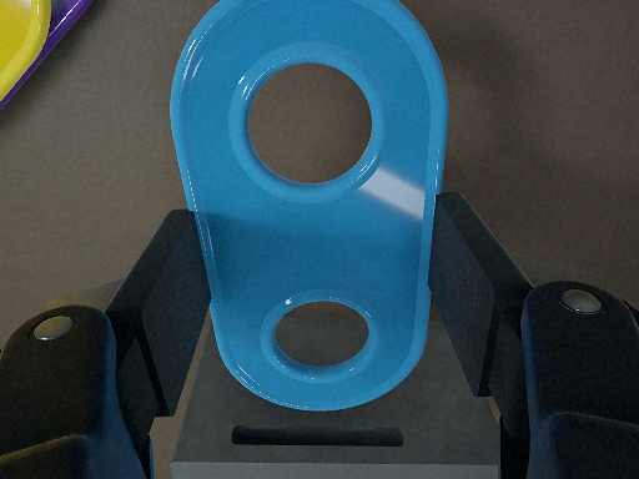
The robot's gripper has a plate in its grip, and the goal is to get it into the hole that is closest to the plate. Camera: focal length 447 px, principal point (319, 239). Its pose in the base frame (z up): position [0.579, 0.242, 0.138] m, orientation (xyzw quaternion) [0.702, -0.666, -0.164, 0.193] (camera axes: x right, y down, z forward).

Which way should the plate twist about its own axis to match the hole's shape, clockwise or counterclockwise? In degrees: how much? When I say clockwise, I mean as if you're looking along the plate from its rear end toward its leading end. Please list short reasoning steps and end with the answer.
Across its leading end, its midline runs from (296, 408) to (356, 405)
Matched to the hole, that would run from (296, 408) to (356, 405)
So it's rolled about 0°
Answer: 0°
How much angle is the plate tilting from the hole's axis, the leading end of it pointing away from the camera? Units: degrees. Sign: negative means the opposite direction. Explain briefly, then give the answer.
Leading end at (326, 406)
50 mm back along its center line: (316, 253)
If it were straight, that would be at (341, 252)
The difference has a component of 2.7 px toward the camera
At about 2.31 px/mm, that's 2.7 / 2.31 = 1.2 mm
Its rear end leans asin(1.2 / 50) = 1° that way, so its leading end points away from the camera
Answer: 1
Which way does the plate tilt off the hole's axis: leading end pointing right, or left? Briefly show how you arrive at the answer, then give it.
Leading end at (326, 406)
50 mm back along its center line: (316, 253)
If it were straight, that would be at (341, 252)
The difference has a component of 24.4 px left
At about 4.51 px/mm, that's 24.4 / 4.51 = 5.4 mm
Its rear end leans asin(5.4 / 50) = 6° that way, so its leading end points right
Answer: right
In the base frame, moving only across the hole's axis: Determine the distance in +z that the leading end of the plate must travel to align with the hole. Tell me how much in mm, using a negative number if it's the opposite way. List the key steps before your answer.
Move right ≈ -1.6 mm, along [0.00, -0.99, 0.11]
Move away from the camera ≈ -1.0 mm, along [0.00, -0.11, -0.99]
z: -1.6 × 0.11 + -1.0 × -0.99 = 0.8 mm
Answer: 0.8
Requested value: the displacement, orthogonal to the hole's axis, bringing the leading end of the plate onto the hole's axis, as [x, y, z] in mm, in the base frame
[0.0, 1.7, 0.8]
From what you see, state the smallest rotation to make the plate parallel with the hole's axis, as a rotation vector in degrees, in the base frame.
[0, 1, -6]
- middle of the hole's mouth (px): (318, 435)
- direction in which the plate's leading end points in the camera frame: [0.05, 0.86, 0.50]
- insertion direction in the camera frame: [-0.06, 0.87, 0.49]
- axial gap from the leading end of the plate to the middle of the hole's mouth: 11.2 mm
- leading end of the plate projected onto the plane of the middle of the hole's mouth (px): (323, 433)
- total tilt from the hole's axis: 6°
